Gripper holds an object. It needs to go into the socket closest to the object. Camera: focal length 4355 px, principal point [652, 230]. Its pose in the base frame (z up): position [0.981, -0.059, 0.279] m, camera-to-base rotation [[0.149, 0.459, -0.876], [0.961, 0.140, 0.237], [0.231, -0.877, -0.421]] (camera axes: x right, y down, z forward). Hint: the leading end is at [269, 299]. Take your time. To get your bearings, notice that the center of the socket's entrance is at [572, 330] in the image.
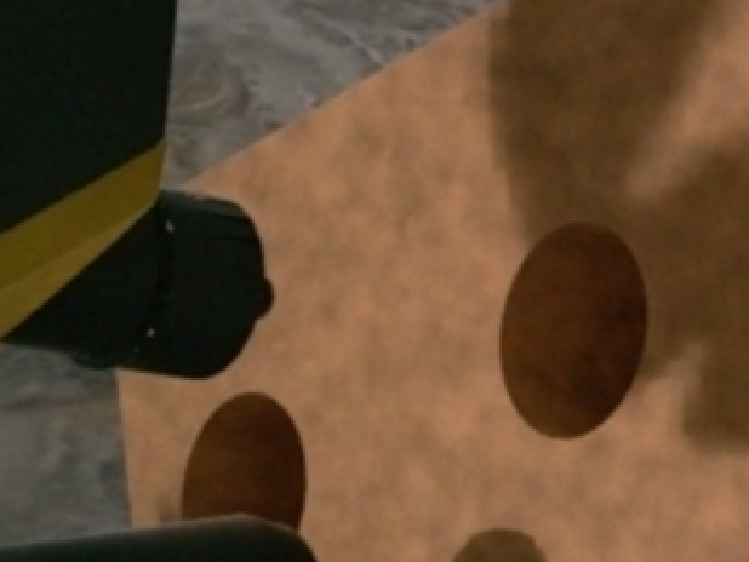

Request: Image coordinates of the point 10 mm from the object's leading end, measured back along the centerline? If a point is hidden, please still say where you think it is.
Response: [181, 284]
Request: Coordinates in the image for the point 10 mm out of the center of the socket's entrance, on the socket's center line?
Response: [493, 317]
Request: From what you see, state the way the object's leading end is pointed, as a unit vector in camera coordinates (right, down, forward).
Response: [0.72, 0.15, 0.67]
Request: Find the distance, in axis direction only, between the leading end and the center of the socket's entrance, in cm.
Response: 3.6
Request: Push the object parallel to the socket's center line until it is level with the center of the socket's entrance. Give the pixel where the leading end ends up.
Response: [564, 347]
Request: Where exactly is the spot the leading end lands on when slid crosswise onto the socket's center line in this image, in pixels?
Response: [277, 281]
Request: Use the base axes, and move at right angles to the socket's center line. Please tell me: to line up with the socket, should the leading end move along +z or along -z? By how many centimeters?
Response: 0.2 cm +z
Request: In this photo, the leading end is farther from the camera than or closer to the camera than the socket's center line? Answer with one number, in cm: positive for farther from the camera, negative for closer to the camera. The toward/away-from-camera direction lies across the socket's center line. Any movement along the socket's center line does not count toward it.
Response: 0.1
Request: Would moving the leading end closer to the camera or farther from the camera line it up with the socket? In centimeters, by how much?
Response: 0.1 cm closer
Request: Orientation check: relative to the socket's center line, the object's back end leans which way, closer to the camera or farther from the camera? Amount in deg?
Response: 0°
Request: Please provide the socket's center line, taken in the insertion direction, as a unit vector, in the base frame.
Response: [-0.42, 0.88, -0.24]
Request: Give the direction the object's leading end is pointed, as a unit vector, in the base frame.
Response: [-0.41, 0.88, -0.25]
